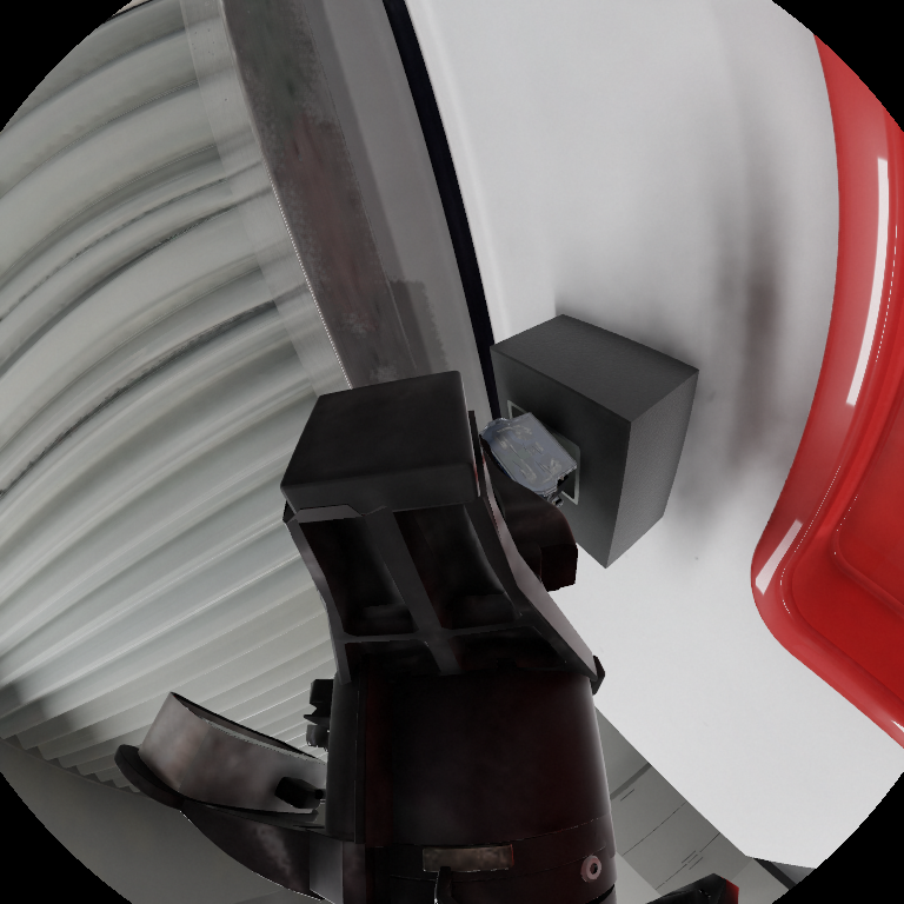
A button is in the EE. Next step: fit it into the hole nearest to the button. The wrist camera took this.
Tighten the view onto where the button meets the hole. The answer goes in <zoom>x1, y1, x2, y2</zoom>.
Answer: <zoom>500, 350, 690, 540</zoom>
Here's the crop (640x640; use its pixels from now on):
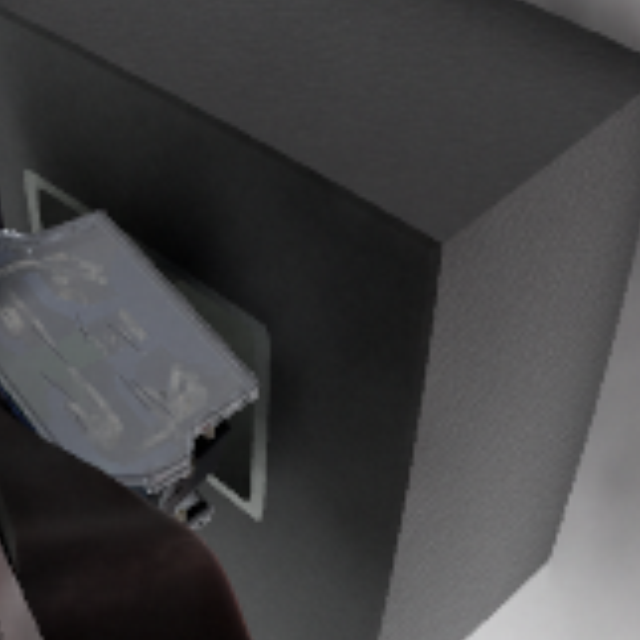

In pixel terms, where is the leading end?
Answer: [160, 368]

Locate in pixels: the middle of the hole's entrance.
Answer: [143, 343]

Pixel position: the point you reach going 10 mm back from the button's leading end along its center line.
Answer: [92, 402]

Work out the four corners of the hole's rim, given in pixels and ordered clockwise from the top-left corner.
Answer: [34, 183], [255, 330], [250, 506], [57, 352]

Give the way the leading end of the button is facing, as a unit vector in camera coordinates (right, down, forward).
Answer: [0.88, -0.39, 0.26]

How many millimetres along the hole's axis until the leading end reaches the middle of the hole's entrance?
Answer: 3.9 mm

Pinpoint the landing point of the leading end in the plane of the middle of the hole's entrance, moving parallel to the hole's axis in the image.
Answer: [184, 352]

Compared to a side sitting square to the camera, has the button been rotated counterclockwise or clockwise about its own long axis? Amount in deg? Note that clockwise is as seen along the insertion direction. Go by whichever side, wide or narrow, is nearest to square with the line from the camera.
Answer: 28 degrees counterclockwise

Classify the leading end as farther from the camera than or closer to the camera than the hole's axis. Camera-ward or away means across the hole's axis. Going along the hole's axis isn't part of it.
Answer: closer

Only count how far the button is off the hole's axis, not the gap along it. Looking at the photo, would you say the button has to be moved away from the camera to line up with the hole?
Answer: Yes

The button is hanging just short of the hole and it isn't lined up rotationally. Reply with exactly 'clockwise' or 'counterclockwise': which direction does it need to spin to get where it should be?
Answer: counterclockwise

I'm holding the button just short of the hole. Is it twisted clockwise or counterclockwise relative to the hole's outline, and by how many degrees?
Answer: Clockwise, 13 degrees.

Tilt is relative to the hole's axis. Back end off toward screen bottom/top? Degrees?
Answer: Toward screen top, 6°

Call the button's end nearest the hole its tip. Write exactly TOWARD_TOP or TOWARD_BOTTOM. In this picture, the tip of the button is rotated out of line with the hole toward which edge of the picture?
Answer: TOWARD_BOTTOM
